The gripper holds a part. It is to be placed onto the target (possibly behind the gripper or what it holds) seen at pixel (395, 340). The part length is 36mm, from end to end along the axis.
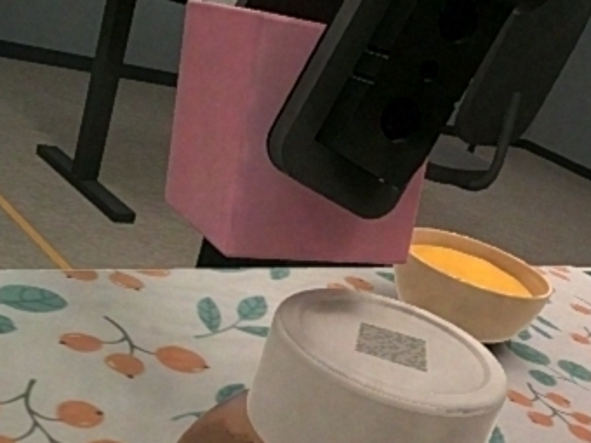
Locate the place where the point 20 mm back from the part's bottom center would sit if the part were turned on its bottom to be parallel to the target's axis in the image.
(312, 125)
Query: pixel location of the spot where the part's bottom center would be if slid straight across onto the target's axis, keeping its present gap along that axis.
(408, 305)
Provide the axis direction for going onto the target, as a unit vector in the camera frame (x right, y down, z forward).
[-0.32, 0.88, 0.34]
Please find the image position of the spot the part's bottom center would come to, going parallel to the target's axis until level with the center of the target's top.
(270, 265)
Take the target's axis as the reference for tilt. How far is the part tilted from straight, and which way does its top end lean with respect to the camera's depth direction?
4 degrees, top end away from the camera
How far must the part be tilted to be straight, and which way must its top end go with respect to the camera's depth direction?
4 degrees, top end toward the camera
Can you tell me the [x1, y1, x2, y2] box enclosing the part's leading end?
[161, 201, 408, 265]
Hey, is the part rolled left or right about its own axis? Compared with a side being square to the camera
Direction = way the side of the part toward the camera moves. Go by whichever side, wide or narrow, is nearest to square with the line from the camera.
right
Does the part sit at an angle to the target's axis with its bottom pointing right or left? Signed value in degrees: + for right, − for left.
8
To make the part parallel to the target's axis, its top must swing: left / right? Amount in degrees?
8° right
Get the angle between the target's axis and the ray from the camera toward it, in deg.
68
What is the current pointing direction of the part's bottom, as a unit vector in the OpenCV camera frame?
[-0.19, 0.94, 0.28]
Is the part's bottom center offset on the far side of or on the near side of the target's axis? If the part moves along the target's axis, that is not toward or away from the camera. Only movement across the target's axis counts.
far side
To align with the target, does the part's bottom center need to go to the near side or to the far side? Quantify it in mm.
15.3 mm to the near side
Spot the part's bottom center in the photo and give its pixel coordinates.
(280, 232)
